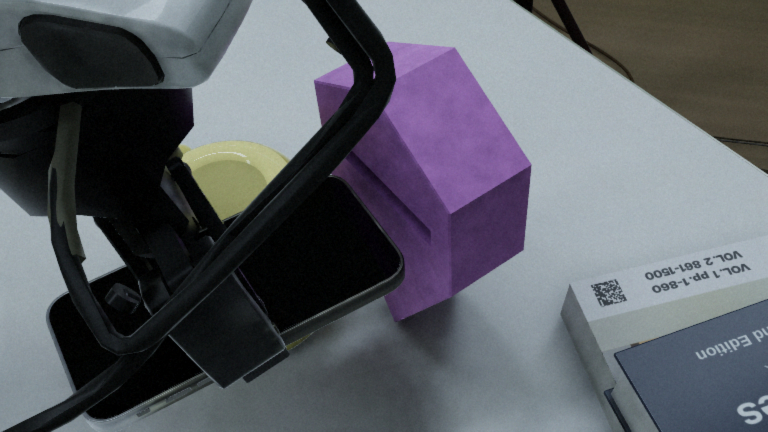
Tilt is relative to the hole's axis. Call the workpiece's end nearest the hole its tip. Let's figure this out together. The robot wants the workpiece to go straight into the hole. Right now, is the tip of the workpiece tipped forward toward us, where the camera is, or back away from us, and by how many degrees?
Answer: Forward toward us, 3 degrees.
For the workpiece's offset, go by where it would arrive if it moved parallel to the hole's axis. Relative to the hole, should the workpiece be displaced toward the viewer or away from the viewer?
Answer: Toward the viewer
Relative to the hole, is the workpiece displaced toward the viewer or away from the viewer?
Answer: Away from the viewer
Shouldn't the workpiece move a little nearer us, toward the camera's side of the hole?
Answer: Yes
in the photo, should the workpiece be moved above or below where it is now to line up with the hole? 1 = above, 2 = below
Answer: 1
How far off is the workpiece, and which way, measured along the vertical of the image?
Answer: 11.8 mm toward the bottom
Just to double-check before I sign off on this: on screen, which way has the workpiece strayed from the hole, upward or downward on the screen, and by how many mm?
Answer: Downward, 11.8 mm
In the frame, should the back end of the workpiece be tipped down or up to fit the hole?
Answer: down
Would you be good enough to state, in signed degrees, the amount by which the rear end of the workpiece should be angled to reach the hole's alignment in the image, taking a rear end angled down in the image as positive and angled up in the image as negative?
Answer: +5°
